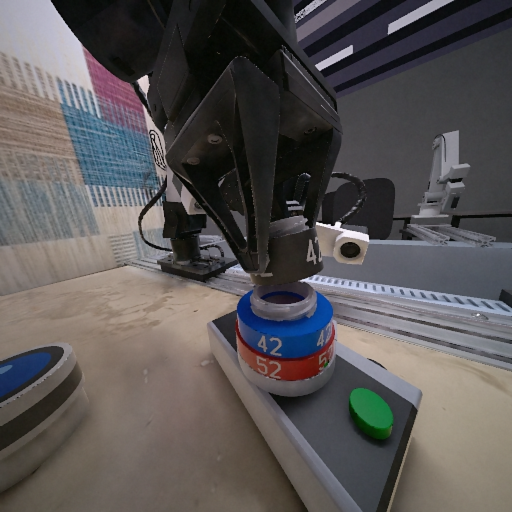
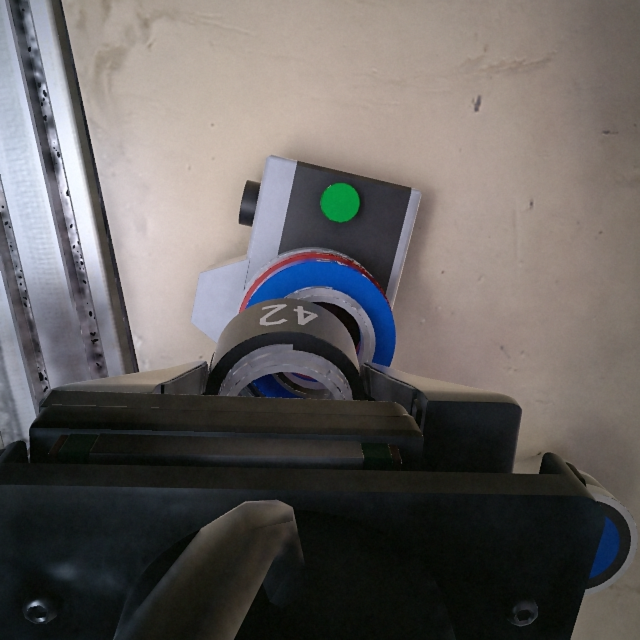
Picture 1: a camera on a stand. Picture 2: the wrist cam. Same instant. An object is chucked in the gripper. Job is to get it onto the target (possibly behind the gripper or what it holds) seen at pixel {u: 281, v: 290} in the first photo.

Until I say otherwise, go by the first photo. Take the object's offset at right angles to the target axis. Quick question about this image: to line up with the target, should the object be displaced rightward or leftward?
It should be displaced leftward.
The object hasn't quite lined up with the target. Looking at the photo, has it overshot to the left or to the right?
It has overshot to the right.
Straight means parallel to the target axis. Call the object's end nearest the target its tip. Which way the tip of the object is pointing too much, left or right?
It points too much to the right.
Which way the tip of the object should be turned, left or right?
It should be turned to the left.
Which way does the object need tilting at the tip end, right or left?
Left
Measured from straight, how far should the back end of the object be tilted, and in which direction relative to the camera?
7°, toward the camera
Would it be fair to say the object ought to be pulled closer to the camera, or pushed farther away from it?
pulled
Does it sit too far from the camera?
Yes.
